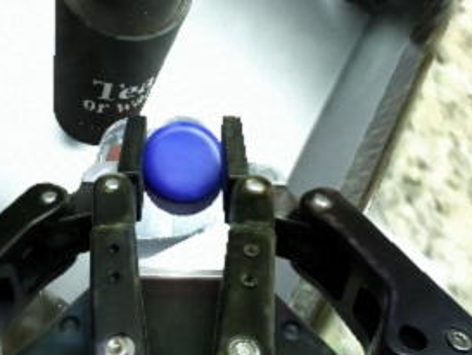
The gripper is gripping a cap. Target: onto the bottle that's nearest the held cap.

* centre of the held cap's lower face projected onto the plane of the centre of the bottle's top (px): x=179, y=179
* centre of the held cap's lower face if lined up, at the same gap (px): x=190, y=139
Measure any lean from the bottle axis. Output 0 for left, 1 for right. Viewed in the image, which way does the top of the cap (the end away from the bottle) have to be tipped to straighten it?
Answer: 1
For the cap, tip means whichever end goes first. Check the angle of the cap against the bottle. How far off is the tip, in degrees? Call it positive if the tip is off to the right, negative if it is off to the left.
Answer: +14°
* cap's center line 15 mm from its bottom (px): x=182, y=165
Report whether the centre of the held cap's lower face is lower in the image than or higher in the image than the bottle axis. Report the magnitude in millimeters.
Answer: 15.3 mm lower
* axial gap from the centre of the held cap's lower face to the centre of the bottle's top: 5.9 mm
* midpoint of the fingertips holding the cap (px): x=183, y=136
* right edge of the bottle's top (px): x=216, y=145
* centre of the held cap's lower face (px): x=182, y=176
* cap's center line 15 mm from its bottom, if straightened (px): x=193, y=165
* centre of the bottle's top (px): x=186, y=143
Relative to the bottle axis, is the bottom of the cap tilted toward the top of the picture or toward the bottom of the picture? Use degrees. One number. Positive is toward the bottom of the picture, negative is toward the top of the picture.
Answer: 1
